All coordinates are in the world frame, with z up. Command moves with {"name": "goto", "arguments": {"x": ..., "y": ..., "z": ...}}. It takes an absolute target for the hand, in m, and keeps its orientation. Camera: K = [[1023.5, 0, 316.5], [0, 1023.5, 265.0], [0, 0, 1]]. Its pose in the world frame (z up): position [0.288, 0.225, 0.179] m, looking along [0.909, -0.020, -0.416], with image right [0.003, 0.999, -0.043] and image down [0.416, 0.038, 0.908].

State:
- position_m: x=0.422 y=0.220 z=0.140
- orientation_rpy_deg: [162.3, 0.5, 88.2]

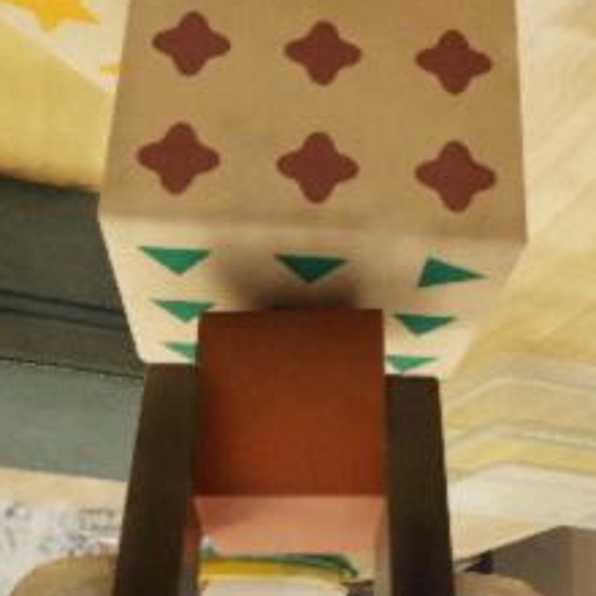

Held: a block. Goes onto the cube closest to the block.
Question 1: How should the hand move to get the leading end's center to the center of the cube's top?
{"name": "goto", "arguments": {"x": 0.423, "y": 0.220, "z": 0.134}}
